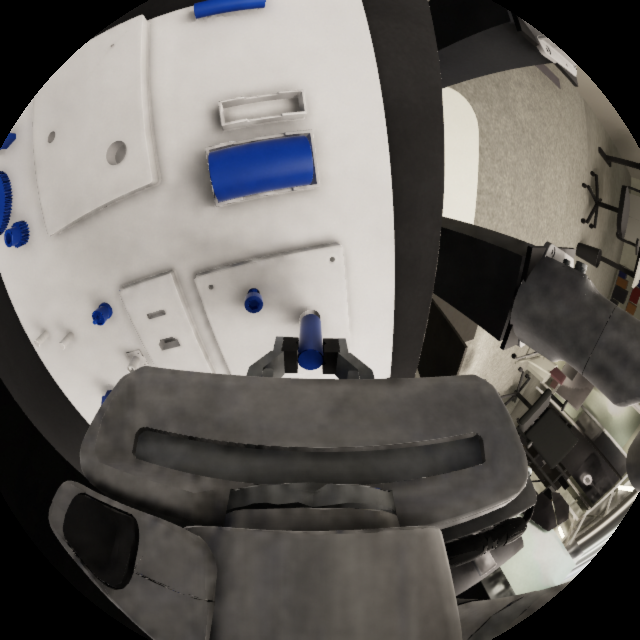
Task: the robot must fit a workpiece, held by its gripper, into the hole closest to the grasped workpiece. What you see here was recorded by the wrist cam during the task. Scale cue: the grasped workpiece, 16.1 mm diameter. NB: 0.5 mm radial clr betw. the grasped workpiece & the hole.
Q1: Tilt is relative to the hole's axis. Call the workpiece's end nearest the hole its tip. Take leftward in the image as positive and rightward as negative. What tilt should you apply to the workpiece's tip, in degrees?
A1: 11°
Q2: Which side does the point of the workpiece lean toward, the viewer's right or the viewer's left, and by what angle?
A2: The viewer's right, 11°
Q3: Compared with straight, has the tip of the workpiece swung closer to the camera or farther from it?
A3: farther
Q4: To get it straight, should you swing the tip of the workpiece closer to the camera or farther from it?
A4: closer
